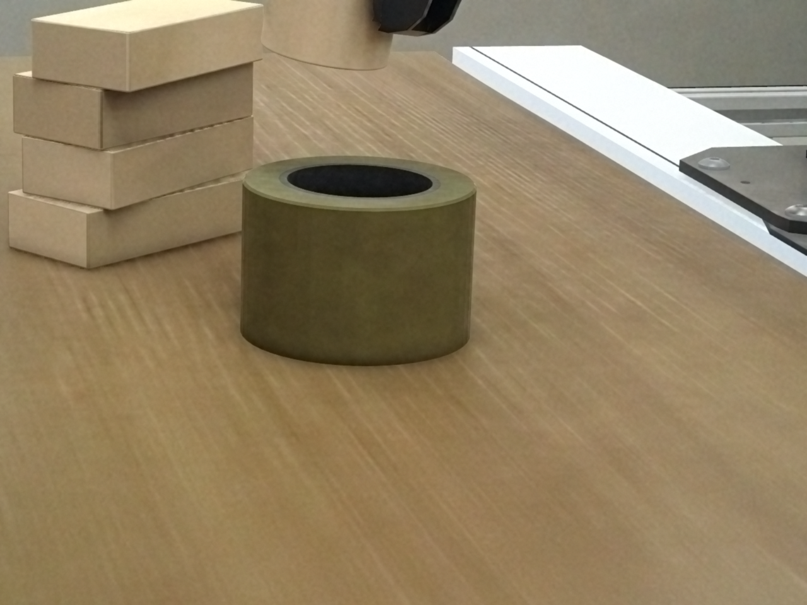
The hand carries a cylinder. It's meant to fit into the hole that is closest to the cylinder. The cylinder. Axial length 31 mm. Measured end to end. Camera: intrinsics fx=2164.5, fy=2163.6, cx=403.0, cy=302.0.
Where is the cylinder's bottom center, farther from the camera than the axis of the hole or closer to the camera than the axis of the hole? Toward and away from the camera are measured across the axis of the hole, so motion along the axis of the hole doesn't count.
farther
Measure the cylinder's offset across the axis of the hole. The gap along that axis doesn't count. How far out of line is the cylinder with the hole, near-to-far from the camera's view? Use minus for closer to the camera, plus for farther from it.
+5.4 mm
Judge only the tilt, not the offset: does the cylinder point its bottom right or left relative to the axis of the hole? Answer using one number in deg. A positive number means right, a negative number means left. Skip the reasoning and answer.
-8
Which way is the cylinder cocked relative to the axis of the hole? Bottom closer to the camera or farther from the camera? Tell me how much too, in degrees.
2 degrees farther
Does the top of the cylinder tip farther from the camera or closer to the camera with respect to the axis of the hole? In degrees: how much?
2 degrees closer
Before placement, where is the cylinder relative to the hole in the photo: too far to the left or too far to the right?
It's too far to the left.
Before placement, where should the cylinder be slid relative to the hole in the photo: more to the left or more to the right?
It should be slid more to the right.
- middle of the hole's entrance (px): (359, 180)
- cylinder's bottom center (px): (324, 53)
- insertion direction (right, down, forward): [-0.04, 0.96, 0.28]
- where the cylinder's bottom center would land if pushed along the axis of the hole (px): (321, 174)
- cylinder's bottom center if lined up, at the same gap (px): (363, 58)
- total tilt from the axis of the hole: 8 degrees
